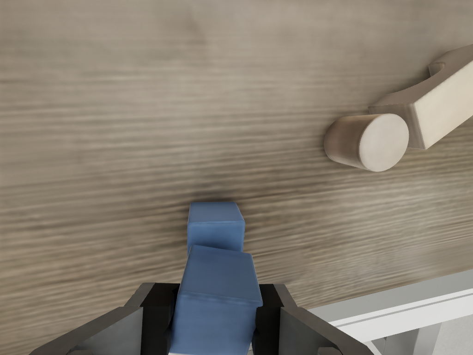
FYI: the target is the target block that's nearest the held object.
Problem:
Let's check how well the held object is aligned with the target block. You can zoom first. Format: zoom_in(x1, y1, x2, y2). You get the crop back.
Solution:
zoom_in(140, 185, 310, 355)
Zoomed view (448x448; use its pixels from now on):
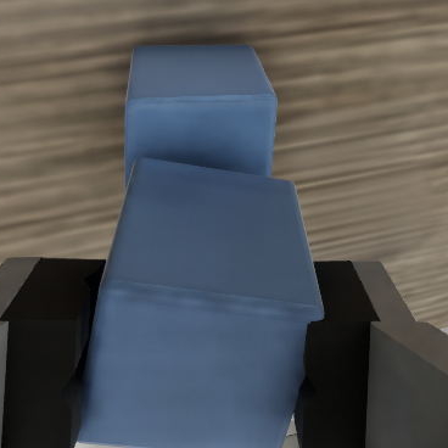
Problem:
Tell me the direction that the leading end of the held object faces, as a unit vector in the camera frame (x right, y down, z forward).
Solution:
[-0.05, -0.27, 0.96]
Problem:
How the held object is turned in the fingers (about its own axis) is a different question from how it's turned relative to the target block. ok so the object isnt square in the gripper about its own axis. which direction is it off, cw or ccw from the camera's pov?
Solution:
cw
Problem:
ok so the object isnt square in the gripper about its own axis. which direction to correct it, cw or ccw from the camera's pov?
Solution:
ccw
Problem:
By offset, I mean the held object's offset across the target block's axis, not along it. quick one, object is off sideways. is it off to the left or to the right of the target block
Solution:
to the left
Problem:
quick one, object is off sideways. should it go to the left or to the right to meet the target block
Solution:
to the right
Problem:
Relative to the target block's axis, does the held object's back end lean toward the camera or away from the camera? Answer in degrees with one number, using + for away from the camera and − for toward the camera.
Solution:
0
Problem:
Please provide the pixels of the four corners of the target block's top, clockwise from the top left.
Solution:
[123, 102], [279, 97], [269, 229], [124, 241]
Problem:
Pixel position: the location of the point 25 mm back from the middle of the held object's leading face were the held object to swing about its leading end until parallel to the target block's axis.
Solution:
[216, 362]
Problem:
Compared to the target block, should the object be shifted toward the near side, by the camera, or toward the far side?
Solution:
Toward the near side, 9.2 mm.
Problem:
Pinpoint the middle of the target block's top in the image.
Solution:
[201, 170]
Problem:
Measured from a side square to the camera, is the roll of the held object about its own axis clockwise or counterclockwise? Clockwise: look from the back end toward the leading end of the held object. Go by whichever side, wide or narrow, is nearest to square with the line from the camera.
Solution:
clockwise
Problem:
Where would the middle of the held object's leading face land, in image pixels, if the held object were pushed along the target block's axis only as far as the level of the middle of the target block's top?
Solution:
[200, 211]
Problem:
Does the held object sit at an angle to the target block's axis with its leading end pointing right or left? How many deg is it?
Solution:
right, 7°
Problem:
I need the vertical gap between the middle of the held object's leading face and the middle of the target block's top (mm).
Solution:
4.7 mm
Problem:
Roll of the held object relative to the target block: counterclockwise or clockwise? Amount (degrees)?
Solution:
clockwise, 9°
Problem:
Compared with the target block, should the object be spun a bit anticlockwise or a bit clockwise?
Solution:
anticlockwise
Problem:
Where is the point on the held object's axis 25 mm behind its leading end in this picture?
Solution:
[193, 366]
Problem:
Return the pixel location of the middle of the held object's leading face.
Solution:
[202, 229]
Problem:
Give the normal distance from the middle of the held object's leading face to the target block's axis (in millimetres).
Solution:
9.3 mm
